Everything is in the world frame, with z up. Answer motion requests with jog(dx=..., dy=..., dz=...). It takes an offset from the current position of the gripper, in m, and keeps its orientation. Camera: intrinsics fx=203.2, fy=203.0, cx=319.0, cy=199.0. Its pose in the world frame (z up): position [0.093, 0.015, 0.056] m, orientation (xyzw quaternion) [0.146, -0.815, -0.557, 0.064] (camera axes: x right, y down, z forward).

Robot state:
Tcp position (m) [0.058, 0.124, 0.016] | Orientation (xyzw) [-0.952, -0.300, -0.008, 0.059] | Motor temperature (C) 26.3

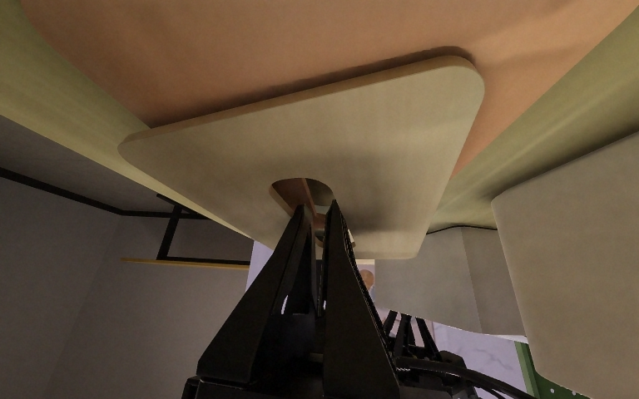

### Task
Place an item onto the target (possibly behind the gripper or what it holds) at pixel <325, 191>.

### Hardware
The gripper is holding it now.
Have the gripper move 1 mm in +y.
jog(dx=0.000, dy=0.001, dz=0.000)
